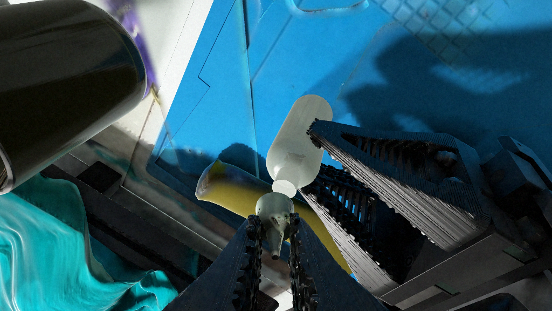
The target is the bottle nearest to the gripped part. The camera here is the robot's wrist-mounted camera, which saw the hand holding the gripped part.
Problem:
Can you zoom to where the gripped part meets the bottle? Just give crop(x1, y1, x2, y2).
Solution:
crop(210, 150, 370, 310)
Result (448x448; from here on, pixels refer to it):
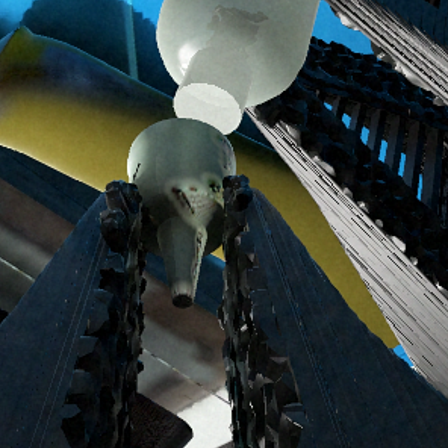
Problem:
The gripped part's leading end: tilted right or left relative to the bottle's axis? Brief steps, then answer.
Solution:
Leading end at (181, 161)
20 mm back along its center line: (181, 274)
If it were straight, that would be at (135, 282)
The difference has a component of 40.1 px right
At about 8.65 px/mm, that's 40.1 / 8.65 = 4.6 mm
Its tail end leans asin(4.6 / 20) = 13° that way, so its leading end points left
Answer: left
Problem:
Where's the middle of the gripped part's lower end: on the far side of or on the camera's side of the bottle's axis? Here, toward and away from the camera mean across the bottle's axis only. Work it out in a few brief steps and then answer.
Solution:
Leading end at (181, 161), bottle at (207, 110)
Gap along the axis ≈ 14.1 mm
Pushed straight on, it lands at (207, 94)
Its miss has a component of 14.5 px towards the camera
Scale that way ≈ 4.71 px/mm
Offset = 14.5 / 4.71 = 3.1 mm
Answer: camera's side
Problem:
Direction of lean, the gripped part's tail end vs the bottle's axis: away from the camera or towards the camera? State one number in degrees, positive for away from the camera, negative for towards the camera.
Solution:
-11
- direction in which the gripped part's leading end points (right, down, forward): [0.00, -0.48, 0.88]
